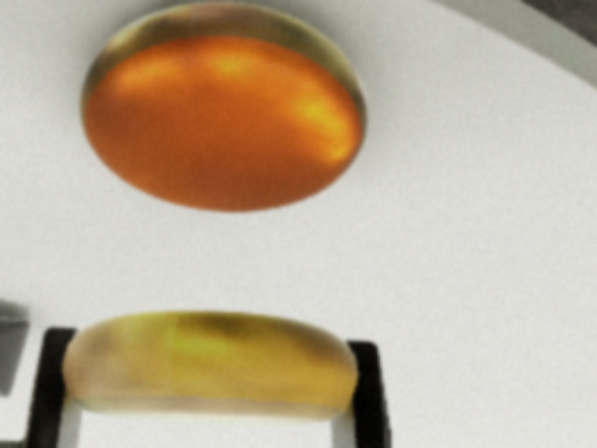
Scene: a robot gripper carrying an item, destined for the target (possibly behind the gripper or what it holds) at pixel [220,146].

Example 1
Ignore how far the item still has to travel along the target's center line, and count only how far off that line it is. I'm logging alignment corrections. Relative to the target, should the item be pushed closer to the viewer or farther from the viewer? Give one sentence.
It should be pushed closer to the viewer.
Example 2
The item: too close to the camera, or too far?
Too far
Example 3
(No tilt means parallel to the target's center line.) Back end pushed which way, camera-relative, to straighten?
Toward the camera.
